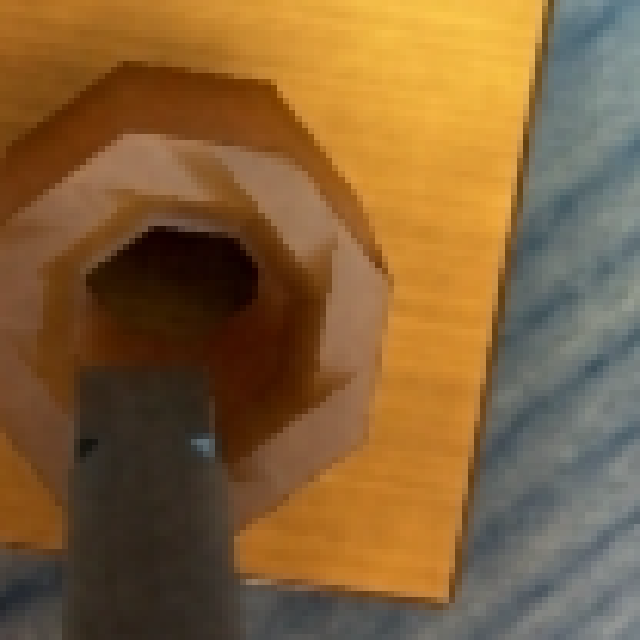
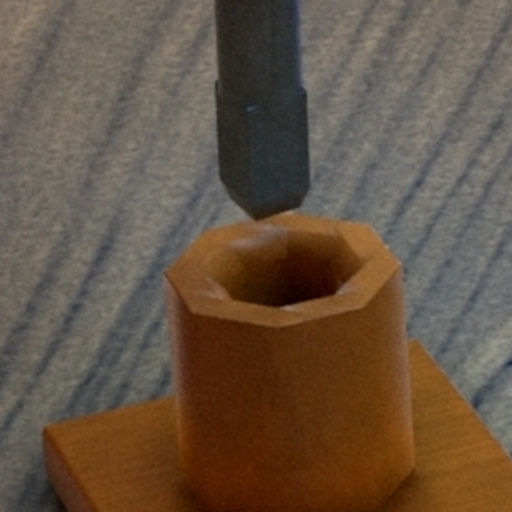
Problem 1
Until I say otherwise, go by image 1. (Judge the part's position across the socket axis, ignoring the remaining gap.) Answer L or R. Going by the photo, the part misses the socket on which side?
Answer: L
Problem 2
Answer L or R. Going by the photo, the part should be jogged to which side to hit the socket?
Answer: R
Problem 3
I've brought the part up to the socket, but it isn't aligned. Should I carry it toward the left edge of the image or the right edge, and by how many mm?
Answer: The right edge, 2.6 mm
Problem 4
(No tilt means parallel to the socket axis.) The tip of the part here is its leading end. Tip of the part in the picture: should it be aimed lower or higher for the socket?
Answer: lower
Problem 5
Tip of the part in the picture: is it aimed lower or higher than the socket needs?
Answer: higher
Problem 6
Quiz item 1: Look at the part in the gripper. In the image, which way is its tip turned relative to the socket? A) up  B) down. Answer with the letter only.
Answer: A
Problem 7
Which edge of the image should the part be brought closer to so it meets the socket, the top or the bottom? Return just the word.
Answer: top
